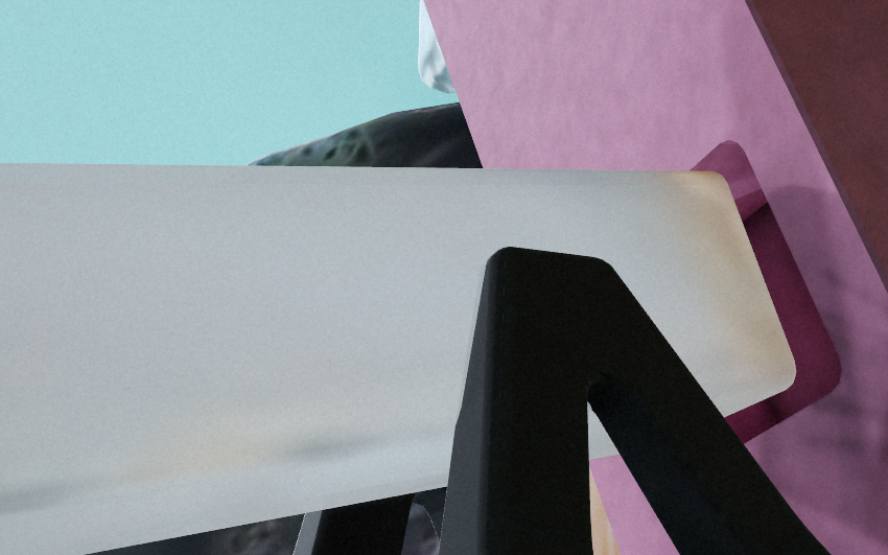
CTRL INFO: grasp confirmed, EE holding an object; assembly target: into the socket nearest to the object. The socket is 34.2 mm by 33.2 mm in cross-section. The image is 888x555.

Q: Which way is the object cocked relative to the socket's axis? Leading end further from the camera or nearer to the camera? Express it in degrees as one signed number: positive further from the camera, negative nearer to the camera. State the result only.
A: +5
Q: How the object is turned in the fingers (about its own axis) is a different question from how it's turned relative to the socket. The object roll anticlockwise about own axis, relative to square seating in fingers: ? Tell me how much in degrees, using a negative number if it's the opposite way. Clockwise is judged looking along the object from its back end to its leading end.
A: -1
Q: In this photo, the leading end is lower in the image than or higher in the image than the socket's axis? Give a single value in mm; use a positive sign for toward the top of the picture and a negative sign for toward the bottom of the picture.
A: +0.2
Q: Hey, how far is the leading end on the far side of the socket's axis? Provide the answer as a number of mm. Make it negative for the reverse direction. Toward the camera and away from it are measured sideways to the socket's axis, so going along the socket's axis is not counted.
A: -0.3
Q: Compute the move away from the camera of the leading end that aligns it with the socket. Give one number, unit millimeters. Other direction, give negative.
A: +0.3
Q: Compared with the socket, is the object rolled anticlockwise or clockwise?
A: Clockwise
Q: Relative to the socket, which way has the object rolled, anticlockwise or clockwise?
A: Clockwise
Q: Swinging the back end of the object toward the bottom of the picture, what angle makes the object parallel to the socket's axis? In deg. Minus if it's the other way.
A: +1
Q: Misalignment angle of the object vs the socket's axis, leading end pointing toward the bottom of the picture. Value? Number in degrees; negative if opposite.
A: +1
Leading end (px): (684, 312)
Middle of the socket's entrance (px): (705, 312)
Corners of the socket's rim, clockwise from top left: (591, 260), (732, 124), (849, 379), (679, 488)
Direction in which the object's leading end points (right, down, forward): [0.77, -0.01, 0.64]
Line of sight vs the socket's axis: 47°
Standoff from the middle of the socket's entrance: 3.7 mm
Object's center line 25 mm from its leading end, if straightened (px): (517, 328)
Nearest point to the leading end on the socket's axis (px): (683, 314)
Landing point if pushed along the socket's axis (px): (706, 310)
